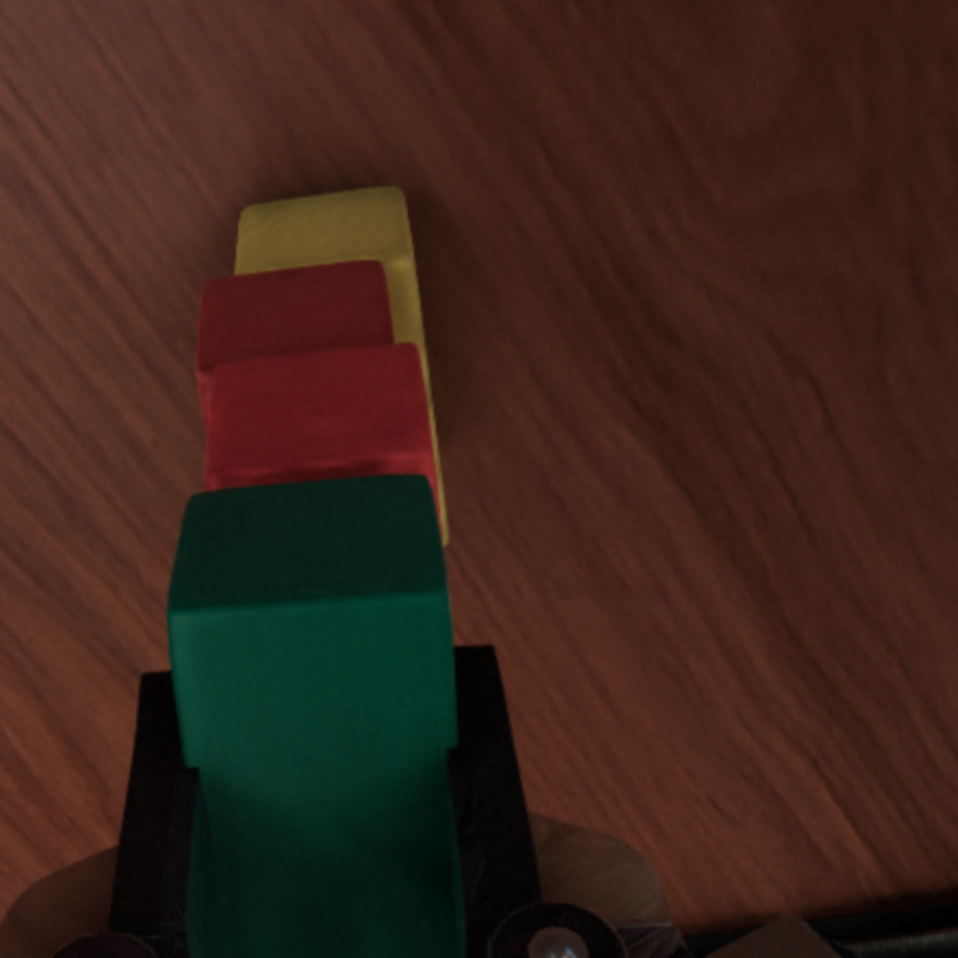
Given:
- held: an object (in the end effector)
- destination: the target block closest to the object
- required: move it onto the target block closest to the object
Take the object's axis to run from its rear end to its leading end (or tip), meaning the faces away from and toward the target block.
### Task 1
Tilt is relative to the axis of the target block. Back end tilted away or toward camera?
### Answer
toward
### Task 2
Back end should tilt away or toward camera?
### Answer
away
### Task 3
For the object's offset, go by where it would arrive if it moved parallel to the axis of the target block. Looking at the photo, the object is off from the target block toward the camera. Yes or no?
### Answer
Yes
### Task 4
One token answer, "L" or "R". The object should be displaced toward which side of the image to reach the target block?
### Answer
R
